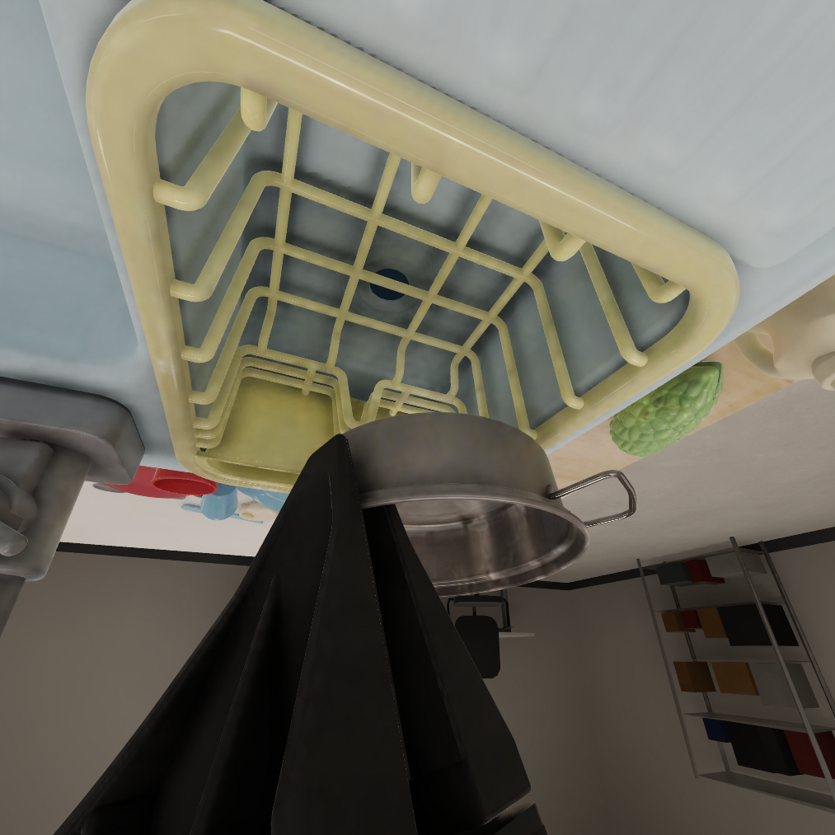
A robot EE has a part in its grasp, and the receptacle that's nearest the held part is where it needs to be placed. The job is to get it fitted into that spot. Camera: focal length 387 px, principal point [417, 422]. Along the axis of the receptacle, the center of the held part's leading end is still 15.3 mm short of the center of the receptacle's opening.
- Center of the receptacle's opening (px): [377, 421]
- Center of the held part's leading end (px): [427, 480]
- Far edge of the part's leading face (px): [421, 524]
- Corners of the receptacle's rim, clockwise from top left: [117, 21], [736, 310], [435, 512], [196, 477]
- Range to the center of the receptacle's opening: 14.0 cm
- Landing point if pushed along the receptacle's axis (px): [427, 444]
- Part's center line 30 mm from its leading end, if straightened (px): [427, 562]
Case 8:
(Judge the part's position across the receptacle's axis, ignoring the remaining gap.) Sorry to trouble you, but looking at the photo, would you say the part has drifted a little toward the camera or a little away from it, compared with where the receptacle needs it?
away
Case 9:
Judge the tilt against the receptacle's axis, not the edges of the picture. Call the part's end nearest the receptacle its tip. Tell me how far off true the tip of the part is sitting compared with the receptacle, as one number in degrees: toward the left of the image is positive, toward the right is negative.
2°
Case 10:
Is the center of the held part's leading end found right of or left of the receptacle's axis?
Right
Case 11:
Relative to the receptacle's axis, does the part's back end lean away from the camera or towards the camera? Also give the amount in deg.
Towards, 6 degrees
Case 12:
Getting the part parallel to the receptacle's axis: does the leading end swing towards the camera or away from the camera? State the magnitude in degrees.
Towards, 6 degrees
